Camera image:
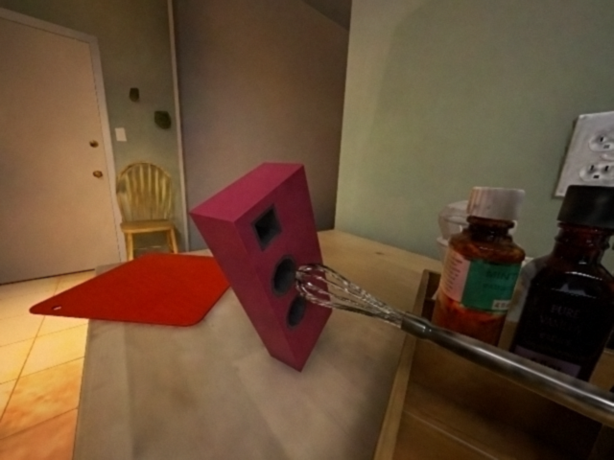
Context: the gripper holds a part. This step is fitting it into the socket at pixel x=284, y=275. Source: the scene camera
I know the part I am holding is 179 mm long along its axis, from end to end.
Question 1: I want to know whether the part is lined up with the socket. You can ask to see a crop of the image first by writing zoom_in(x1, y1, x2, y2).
zoom_in(240, 140, 470, 370)
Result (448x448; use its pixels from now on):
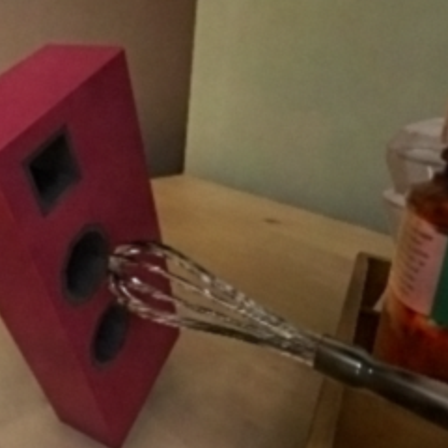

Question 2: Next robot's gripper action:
Swing the part's back end 5 deg up in the image, pivoting on its leading end. Move the part 2.8 mm down in the image and 13.4 mm farther from the camera. Then push it straight in.

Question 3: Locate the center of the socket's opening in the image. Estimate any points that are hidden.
[87, 264]

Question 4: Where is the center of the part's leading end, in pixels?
[112, 262]

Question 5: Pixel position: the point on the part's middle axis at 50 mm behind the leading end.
[294, 340]

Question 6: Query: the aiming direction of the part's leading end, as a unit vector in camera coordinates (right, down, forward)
[-0.81, -0.24, 0.53]

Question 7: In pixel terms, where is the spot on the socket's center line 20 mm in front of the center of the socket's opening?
[142, 282]

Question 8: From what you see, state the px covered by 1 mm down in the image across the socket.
3.2

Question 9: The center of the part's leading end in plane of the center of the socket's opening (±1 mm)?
no

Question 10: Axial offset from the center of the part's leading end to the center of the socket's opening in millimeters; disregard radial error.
15.7 mm

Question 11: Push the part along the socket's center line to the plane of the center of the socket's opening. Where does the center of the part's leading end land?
[67, 248]

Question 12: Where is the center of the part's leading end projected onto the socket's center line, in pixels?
[129, 278]
